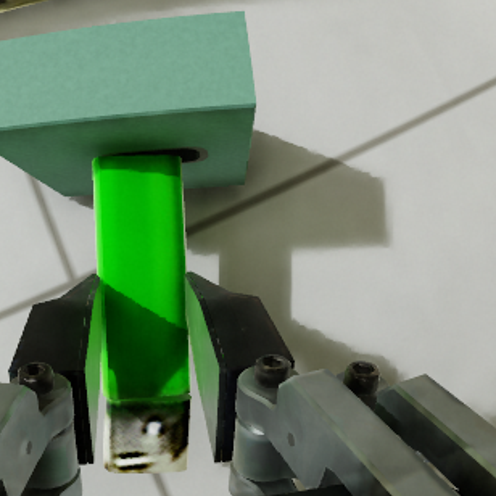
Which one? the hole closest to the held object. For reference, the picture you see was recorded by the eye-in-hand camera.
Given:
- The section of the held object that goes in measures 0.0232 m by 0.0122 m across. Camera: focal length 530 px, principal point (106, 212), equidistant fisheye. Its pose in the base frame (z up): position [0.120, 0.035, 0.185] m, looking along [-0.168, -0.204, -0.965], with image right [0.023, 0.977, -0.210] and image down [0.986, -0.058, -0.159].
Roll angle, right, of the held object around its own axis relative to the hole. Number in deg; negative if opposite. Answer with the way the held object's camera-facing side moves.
+18
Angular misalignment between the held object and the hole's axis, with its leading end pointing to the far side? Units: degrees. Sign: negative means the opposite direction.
-6
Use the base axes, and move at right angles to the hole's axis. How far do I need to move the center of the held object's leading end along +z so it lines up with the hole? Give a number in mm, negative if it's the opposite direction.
-6.9
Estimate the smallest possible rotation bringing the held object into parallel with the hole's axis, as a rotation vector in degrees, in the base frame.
[0, -6, 1]
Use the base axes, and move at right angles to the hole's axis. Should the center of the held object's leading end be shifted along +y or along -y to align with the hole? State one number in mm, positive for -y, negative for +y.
-3.9
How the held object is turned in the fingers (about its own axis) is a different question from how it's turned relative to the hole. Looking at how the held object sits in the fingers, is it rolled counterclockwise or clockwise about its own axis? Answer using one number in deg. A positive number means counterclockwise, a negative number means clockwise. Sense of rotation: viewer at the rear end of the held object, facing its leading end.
-8
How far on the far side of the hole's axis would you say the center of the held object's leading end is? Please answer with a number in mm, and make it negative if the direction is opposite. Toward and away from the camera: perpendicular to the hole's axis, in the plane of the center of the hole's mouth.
-6.3
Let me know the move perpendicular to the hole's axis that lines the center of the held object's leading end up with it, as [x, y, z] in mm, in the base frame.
[0.0, 3.9, -6.9]
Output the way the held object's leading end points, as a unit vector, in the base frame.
[-1.00, 0.01, 0.10]
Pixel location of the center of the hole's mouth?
(154, 157)
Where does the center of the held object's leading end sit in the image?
(136, 159)
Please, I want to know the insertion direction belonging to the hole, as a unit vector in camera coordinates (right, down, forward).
[-0.02, -0.99, 0.17]
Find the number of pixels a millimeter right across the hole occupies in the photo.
3.6
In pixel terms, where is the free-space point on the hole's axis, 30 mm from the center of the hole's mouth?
(158, 267)
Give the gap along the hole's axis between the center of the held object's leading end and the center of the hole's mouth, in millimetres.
2.0 mm
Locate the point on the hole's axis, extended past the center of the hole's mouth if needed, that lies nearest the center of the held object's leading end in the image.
(154, 164)
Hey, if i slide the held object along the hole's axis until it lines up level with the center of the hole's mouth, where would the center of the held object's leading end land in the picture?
(136, 152)
